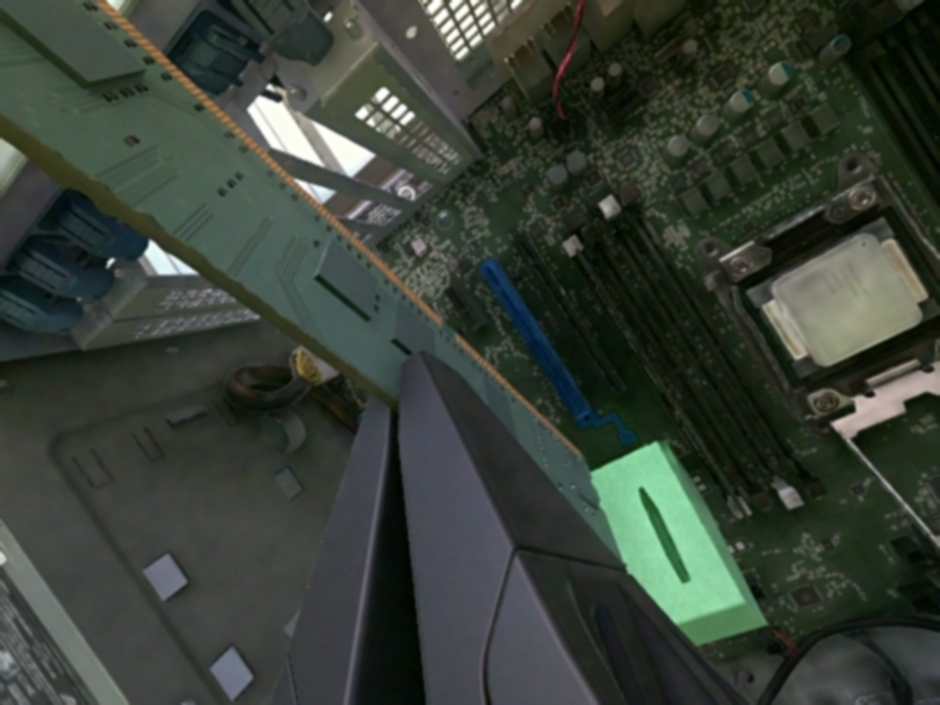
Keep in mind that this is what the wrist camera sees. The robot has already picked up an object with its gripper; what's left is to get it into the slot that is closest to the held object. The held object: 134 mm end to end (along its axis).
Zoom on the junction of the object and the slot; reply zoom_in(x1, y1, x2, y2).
zoom_in(220, 165, 760, 705)
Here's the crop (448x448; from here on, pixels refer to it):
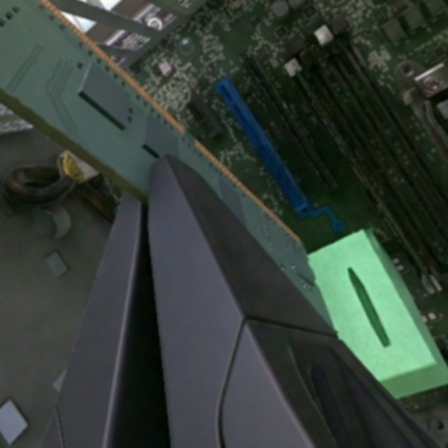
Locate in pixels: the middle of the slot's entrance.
[366, 303]
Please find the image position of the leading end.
[316, 283]
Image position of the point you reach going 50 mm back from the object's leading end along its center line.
[222, 203]
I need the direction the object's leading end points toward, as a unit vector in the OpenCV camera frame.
[0.61, 0.57, 0.55]
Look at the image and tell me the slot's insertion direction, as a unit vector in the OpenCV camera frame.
[0.60, 0.57, 0.57]
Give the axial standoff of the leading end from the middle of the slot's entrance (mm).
44.2 mm
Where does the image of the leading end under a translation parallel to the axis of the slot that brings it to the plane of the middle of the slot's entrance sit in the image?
[365, 324]
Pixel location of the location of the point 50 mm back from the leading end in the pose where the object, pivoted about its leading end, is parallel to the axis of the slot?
[225, 204]
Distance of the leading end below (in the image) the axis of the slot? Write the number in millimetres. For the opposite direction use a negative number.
7.4
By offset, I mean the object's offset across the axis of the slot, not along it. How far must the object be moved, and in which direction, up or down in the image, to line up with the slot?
7.4 mm up
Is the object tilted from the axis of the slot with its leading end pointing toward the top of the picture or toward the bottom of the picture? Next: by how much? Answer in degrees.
Down, 1°
